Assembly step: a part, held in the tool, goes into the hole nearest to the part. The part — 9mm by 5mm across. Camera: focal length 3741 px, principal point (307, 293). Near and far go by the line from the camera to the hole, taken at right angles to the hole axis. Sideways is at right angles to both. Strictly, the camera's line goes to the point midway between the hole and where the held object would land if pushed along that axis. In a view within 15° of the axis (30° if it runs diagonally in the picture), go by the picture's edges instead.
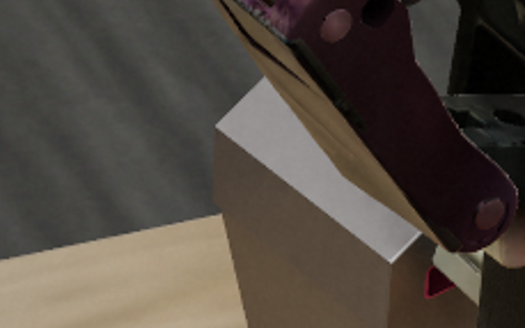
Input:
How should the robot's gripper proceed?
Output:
Swing the part's tail end 3.9° toward the top of the picture, pivoting on its leading end. Twist it 16.9° anticlockwise, as seen from its tail end. Move the part 3.4 mm toward the bottom of the picture and 3.6 mm away from the viewer. Then slide it straight in.

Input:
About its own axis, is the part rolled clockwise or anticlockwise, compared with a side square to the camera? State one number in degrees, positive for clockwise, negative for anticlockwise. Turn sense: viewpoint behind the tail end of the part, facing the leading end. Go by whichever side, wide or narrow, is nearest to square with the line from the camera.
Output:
-33.6
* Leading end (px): (456, 247)
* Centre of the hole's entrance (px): (452, 272)
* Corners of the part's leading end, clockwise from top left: (439, 236), (483, 232), (473, 259), (429, 263)
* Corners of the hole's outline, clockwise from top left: (429, 268), (477, 247), (474, 276), (427, 297)
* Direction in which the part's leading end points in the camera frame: [-0.56, -0.54, 0.63]
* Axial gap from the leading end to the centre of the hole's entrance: 0.4 mm
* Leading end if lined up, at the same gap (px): (454, 273)
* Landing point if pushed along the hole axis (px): (454, 246)
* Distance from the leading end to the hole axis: 5.0 mm
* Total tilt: 4.2°
